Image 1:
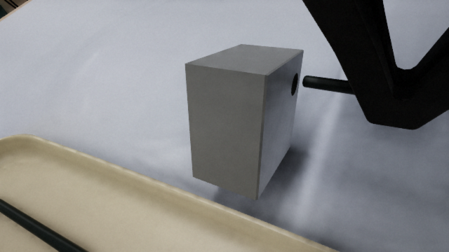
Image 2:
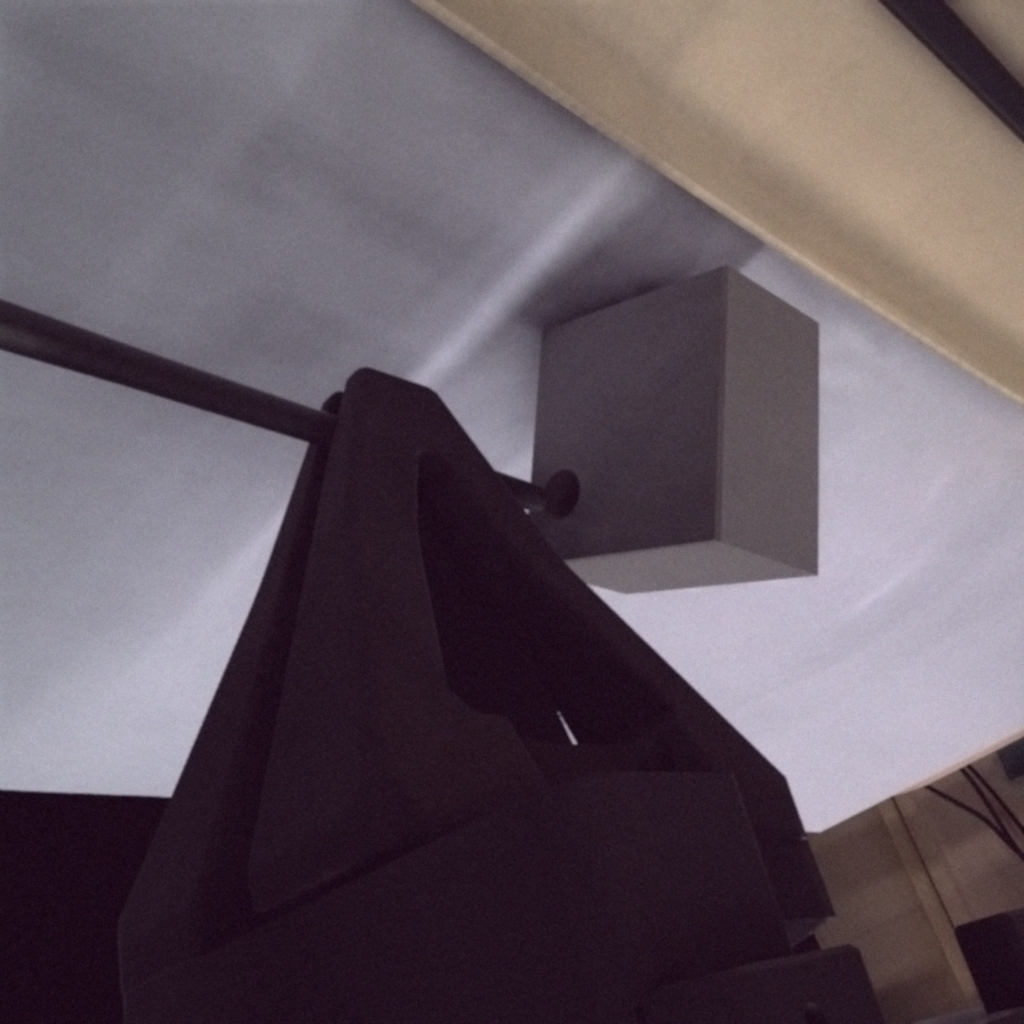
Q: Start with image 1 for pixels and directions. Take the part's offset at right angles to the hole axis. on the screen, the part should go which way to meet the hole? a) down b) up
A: a
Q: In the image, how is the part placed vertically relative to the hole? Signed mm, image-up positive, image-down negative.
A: +1.7 mm
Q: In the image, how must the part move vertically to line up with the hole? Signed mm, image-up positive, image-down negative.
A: -1.7 mm
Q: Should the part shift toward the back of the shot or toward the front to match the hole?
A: Toward the front
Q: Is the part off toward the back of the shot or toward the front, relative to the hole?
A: Toward the back
